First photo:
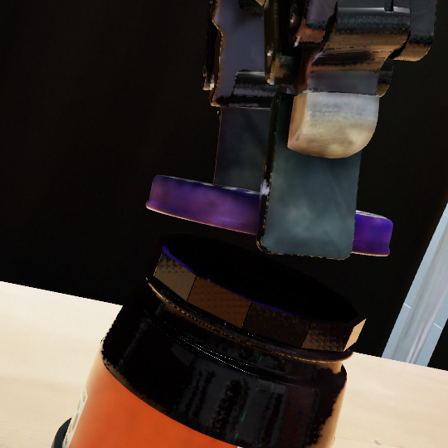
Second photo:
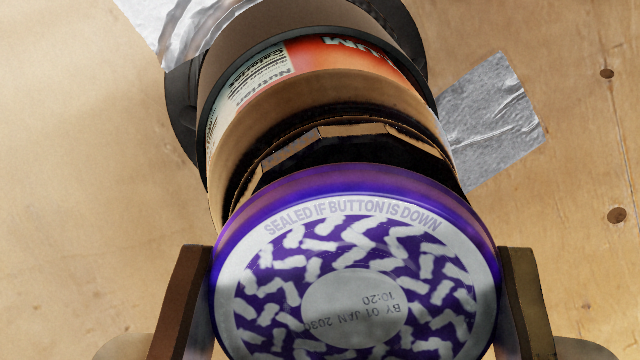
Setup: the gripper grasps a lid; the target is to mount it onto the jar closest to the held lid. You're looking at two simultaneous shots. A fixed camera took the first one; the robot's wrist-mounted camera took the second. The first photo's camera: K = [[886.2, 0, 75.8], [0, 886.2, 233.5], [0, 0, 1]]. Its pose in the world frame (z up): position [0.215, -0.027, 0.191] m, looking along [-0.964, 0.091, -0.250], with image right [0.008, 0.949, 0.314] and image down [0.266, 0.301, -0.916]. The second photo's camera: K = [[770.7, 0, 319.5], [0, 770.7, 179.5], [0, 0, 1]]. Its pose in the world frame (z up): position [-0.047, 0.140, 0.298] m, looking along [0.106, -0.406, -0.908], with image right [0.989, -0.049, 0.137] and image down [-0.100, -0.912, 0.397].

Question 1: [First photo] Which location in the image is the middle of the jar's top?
(260, 275)

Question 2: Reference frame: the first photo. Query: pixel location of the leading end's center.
(263, 229)

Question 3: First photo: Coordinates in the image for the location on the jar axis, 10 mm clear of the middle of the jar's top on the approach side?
(273, 243)

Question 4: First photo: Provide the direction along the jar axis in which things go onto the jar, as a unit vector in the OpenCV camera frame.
[-0.31, 0.92, 0.25]

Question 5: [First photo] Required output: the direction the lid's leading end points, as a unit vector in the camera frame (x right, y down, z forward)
[-0.19, 0.98, 0.09]

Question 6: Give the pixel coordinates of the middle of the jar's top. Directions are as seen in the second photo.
(355, 248)

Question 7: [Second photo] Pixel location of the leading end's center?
(353, 286)

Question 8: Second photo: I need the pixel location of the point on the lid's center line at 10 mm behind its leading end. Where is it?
(354, 315)

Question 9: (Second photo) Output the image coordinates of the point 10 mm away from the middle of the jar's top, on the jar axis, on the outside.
(362, 268)

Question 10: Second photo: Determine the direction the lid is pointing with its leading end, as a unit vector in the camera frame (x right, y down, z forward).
[0.03, -0.52, 0.85]

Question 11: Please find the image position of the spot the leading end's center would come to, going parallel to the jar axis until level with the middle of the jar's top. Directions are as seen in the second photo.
(345, 260)

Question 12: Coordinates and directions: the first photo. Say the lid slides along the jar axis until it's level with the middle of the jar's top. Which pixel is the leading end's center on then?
(248, 269)

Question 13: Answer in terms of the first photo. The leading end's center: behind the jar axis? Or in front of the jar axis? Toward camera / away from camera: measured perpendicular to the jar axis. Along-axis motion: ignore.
Behind

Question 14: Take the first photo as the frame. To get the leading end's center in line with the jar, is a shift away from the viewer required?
No

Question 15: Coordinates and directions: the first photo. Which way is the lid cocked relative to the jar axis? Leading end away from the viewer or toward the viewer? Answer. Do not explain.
Toward

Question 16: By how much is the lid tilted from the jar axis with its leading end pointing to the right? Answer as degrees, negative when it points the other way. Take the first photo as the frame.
10

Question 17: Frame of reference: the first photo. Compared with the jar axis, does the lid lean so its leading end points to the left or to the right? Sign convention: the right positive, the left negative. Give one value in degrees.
10

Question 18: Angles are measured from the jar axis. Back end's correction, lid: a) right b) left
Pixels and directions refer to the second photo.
a
